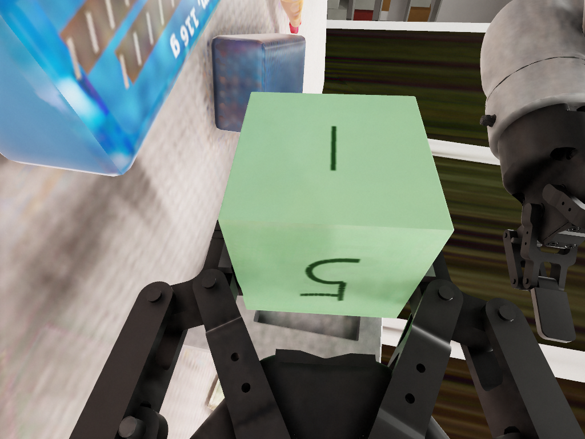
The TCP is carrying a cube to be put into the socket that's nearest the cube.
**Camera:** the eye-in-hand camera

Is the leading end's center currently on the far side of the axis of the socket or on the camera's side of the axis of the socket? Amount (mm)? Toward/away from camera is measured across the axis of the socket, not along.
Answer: 6.6 mm to the camera's side

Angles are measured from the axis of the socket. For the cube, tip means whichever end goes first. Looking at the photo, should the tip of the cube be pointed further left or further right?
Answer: It should be pointed further right.

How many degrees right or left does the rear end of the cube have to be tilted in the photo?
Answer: 2° left.

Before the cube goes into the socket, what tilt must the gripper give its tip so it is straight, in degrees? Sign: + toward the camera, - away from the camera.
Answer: -8°

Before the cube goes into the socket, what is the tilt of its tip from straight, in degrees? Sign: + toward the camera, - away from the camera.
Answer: +8°

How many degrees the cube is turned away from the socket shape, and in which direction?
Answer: 7° counterclockwise

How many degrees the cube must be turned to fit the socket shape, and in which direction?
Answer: 7° clockwise

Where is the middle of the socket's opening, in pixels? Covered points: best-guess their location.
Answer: (312, 280)

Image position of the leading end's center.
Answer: (321, 250)

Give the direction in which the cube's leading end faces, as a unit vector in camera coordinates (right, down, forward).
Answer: [0.01, 0.61, 0.79]

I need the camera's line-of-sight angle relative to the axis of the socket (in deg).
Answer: 19

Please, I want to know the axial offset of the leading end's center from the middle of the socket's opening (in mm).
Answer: 65.8

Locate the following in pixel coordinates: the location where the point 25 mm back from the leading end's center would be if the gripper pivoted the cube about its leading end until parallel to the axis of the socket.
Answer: (322, 227)

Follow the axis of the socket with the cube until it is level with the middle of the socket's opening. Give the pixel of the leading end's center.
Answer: (319, 290)
